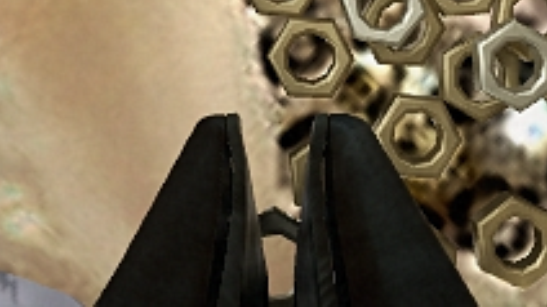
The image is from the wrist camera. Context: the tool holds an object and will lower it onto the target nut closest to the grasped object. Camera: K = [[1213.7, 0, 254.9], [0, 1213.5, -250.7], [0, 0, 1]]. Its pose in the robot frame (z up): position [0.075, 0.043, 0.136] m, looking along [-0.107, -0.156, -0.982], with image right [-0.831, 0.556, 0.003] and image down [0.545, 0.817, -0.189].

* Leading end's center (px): x=275, y=263
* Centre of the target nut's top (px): x=418, y=137

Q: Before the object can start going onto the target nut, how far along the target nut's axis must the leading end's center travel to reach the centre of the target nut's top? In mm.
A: Can't tell exactly from nearly end-on: probably 10 to 24 mm. A side view would settle it.
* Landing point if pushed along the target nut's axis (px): x=271, y=214

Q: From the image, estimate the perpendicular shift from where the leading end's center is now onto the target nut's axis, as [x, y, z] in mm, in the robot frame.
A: [-16.6, 2.2, 0.0]

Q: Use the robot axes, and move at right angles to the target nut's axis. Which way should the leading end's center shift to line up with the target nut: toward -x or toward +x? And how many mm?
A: -x, 16.6 mm

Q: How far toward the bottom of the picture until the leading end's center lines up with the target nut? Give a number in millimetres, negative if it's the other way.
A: -7.4

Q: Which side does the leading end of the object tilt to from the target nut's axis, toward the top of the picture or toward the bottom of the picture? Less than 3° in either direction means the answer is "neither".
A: Down

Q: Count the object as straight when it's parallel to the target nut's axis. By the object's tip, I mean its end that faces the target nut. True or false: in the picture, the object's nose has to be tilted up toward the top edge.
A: True

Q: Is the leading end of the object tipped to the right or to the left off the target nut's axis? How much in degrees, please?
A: Right, 1°

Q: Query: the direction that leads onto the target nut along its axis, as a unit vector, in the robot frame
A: [0.00, 0.00, -1.00]

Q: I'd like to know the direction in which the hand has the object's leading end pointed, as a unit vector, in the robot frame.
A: [0.05, 0.12, -0.99]

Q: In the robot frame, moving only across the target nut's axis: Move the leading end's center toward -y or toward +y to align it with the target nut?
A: +y
